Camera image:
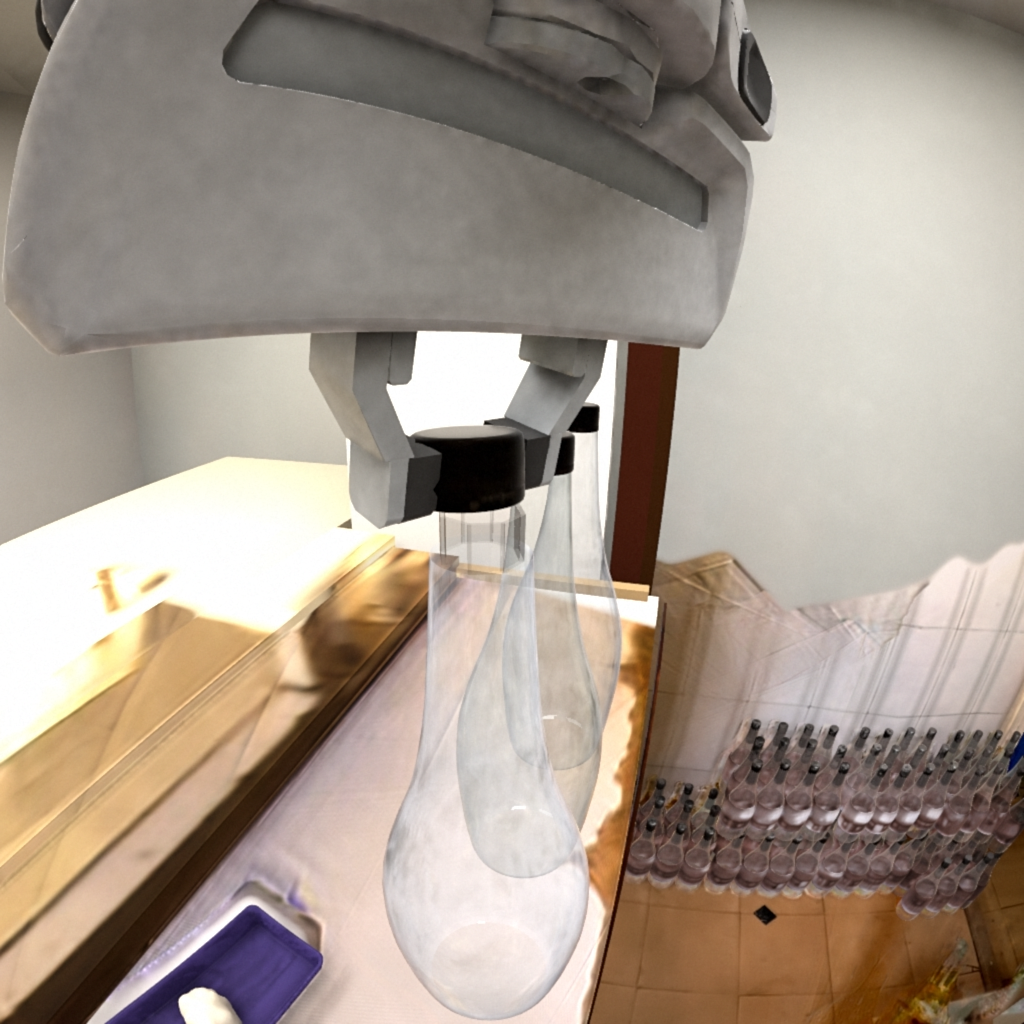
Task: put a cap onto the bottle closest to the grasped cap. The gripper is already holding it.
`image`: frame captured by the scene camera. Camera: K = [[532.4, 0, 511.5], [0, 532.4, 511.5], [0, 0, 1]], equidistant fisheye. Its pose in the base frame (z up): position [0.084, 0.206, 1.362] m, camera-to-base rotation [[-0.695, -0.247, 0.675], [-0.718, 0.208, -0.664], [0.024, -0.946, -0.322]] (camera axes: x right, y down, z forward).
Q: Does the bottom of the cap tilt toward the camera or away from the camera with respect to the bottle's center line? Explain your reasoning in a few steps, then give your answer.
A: If it were straight, the cap would be seen about 73° from end-on
It's seen about 76° from end-on
Its upper end leans 76 - 73 = 3° away from the camera, so its bottom points toward the camera
Final answer: Toward
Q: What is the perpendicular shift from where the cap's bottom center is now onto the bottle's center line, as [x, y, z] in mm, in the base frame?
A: [0.4, -5.0, 0.0]
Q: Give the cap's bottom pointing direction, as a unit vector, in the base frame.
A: [-0.06, 0.01, -1.00]
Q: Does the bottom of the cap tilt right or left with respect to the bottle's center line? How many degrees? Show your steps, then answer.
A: Bottom at (468, 497)
10 mm back along its center line: (466, 460)
If it were straight, that would be at (468, 460)
The difference has a component of 1.3 px left
At about 3.85 px/mm, that's 1.3 / 3.85 = 0.3 mm
Its upper end leans asin(0.3 / 10) = 2° that way, so its bottom points right
Final answer: 2 deg right
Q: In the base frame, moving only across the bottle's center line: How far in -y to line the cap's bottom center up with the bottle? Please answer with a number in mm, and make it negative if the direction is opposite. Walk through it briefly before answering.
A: Move right ≈ 3.5 mm, along [-0.65, -0.76, 0.00]
Move away from the camera ≈ 3.5 mm, along [0.76, -0.65, 0.00]
y: 3.5 × -0.76 + 3.5 × -0.65 = -4.9 mm
Final answer: 4.9
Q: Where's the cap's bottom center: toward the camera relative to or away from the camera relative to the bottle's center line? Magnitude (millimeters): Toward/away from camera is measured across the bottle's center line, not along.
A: 3.5 mm toward
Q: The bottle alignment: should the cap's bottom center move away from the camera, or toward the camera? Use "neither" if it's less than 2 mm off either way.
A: Away
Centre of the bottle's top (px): (481, 510)
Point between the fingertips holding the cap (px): (457, 500)
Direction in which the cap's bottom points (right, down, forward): [0.01, 0.96, 0.28]
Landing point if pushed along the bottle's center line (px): (468, 514)
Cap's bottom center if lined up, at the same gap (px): (481, 493)
